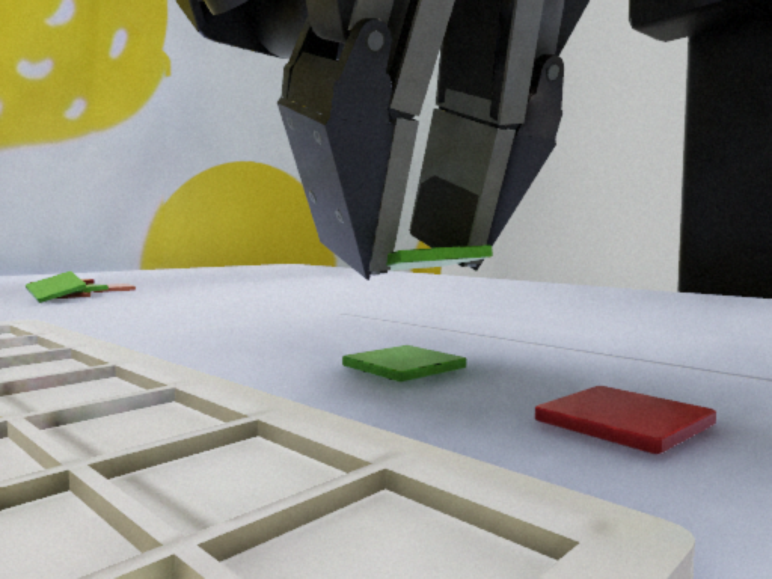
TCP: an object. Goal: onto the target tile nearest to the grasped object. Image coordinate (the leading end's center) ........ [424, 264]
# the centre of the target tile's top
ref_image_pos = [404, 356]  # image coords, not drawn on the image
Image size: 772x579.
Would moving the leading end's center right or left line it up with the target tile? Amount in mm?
5.6 mm left
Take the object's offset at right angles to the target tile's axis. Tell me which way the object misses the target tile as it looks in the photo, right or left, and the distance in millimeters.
Right, 5.6 millimeters
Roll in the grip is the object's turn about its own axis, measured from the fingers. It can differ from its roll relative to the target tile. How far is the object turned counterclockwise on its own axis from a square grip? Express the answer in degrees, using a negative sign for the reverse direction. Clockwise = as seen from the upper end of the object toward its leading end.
-10
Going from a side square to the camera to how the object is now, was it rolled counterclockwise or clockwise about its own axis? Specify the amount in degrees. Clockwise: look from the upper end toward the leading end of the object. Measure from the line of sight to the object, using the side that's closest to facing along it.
27 degrees counterclockwise
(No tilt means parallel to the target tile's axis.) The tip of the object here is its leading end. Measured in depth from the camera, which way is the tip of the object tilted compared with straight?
Toward the camera
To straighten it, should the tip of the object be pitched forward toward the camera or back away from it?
The tip should be pitched back away from the camera.
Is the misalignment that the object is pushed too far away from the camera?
No
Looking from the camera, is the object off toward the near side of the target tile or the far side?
Near side
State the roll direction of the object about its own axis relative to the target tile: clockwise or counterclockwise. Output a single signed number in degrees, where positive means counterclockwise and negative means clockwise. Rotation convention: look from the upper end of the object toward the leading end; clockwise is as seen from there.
-17
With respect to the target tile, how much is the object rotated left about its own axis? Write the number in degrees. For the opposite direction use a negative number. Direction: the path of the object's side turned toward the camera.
17
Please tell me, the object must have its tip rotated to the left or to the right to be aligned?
To the left.
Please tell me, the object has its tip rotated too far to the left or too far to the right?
Too far to the right.
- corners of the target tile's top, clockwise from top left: [340, 355], [407, 344], [468, 357], [400, 371]
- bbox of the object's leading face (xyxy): [361, 256, 494, 272]
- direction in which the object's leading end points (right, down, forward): [0.10, 1.00, -0.02]
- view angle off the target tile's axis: 78 degrees
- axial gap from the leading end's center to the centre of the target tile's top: 26.9 mm
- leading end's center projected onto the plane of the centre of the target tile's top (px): [424, 366]
